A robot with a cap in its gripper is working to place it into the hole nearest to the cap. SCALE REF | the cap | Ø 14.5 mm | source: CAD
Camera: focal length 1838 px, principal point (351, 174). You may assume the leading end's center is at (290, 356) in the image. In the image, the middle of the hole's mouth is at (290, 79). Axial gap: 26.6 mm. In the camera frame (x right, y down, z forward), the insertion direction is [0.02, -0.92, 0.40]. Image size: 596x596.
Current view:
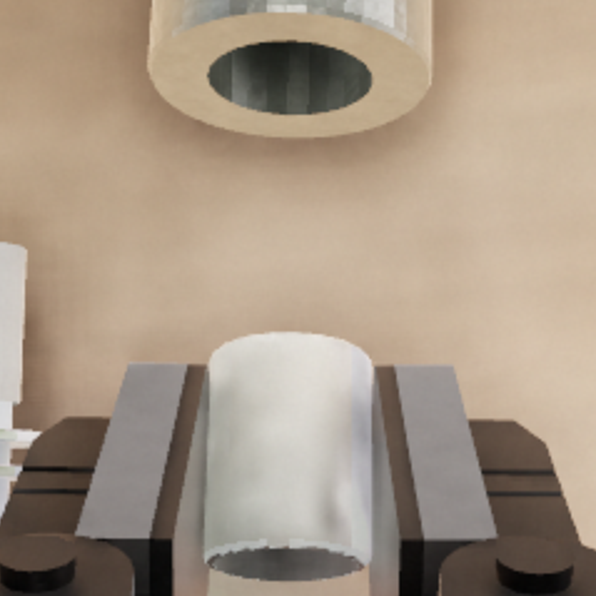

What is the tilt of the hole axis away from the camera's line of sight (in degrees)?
63.4 degrees
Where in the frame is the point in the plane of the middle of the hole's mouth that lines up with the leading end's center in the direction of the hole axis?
(298, 88)
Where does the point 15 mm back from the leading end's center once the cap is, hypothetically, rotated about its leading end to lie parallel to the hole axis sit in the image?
(285, 523)
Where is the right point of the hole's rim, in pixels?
(373, 82)
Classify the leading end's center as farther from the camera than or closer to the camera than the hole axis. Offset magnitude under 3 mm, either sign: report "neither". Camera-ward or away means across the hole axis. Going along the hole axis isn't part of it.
neither
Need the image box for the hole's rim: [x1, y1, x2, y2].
[207, 40, 372, 115]
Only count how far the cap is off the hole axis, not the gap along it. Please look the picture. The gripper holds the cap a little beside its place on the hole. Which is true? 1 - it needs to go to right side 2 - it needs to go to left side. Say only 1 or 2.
2
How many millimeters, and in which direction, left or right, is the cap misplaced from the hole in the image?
1 mm, right
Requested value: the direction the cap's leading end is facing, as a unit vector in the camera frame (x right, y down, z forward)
[0.01, -0.91, 0.42]
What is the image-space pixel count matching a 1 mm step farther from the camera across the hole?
4.8
